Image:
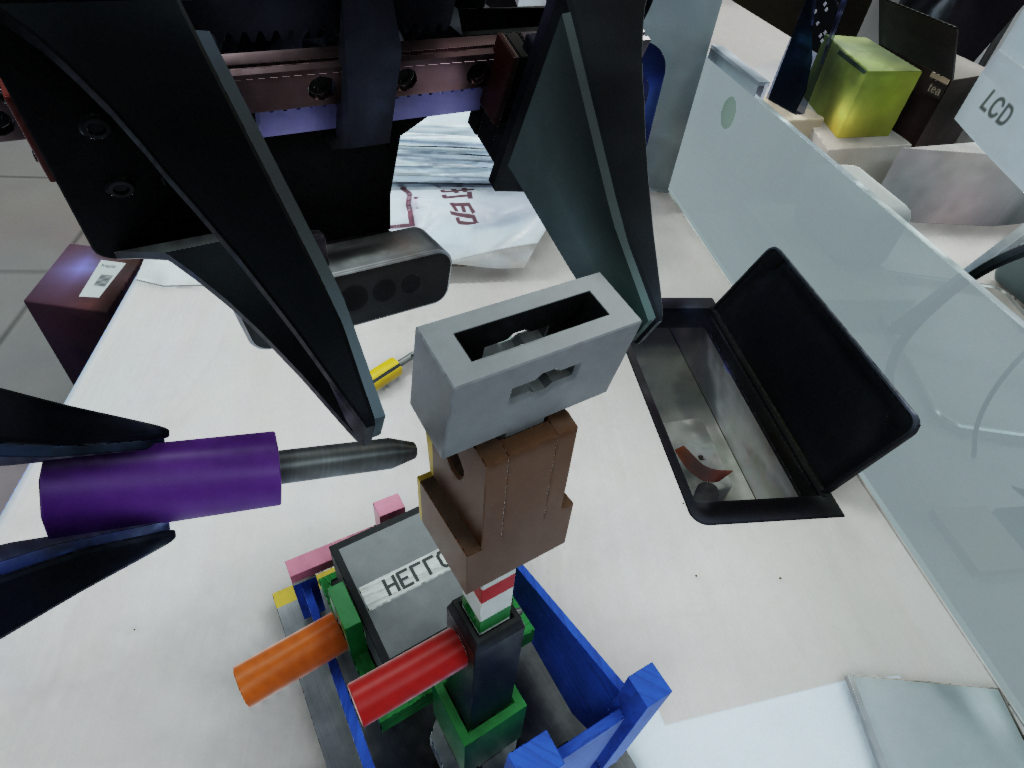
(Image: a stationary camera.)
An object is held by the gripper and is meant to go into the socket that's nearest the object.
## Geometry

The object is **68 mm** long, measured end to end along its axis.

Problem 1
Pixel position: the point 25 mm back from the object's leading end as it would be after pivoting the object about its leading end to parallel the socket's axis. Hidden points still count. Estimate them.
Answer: (308, 492)
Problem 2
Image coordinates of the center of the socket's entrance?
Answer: (454, 462)
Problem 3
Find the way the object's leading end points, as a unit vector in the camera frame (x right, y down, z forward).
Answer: [0.89, -0.07, 0.46]
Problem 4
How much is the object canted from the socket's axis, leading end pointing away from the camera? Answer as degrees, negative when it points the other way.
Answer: 4
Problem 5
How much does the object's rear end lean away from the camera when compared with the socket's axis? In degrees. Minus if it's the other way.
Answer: -4
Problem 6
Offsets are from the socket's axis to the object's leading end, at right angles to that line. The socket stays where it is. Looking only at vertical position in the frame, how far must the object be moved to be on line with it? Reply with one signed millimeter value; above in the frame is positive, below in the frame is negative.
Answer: -6.1 mm
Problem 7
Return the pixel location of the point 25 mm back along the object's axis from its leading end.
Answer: (302, 464)
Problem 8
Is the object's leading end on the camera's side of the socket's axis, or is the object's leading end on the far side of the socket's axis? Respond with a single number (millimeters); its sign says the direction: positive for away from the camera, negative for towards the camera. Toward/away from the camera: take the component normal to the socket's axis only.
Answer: 0.4
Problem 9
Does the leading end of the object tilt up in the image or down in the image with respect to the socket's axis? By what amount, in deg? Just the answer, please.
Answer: 14° down
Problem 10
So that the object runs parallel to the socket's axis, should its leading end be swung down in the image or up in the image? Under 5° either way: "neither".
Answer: up
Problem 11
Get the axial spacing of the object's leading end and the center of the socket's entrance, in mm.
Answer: 7.6
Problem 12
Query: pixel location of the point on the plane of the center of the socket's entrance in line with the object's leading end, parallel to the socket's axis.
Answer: (444, 438)
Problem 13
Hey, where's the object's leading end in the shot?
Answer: (415, 450)
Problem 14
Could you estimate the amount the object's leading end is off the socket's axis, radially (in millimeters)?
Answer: 6.1
